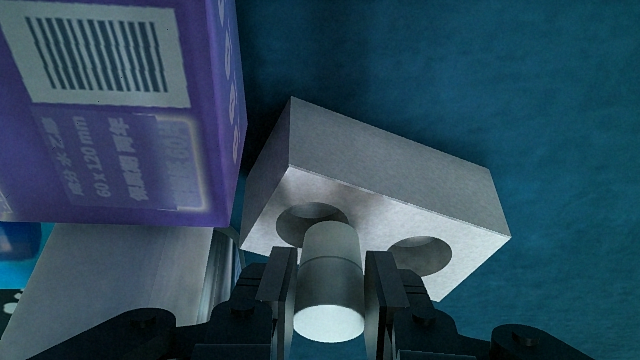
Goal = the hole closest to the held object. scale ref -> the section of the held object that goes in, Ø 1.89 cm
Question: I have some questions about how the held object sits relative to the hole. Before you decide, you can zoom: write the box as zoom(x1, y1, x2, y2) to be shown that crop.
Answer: zoom(240, 160, 430, 350)
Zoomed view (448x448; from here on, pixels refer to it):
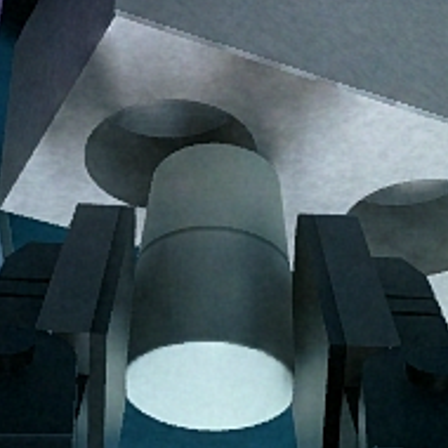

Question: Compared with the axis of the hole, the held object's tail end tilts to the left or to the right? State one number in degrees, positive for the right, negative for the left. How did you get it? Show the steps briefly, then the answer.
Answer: Leading end at (216, 182)
30 mm back along its center line: (209, 389)
If it were straight, that would be at (224, 387)
The difference has a component of 15.3 px to the left
At about 8.73 px/mm, that's 15.3 / 8.73 = 1.8 mm
Its tail end leans asin(1.8 / 30) = 3° that way, so its leading end points to the right
Answer: -3

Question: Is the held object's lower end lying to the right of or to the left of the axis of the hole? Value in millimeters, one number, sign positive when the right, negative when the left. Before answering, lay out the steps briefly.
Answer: Leading end at (216, 182), hole at (170, 157)
Gap along the axis ≈ 2.8 mm
Pushed straight in, it lands at (215, 166)
Its miss has a component of 44.7 px to the right
Scale that way ≈ 7.59 px/mm
Offset = 44.7 / 7.59 = 5.9 mm
Answer: 5.9

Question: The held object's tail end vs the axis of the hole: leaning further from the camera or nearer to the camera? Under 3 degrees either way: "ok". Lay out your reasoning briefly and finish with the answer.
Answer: If it were straight, the held object would be seen about 51° from end-on
It's seen about 52° from end-on
Its tail end leans 52 - 51 = 1° further from the camera, so its leading end points nearer to the camera
Answer: ok

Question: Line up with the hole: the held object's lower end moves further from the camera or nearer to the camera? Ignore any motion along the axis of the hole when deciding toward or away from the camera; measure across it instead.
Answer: Nearer
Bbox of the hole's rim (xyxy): [84, 99, 256, 210]
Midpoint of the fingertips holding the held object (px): (213, 311)
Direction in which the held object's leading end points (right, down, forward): [0.04, -0.72, 0.69]
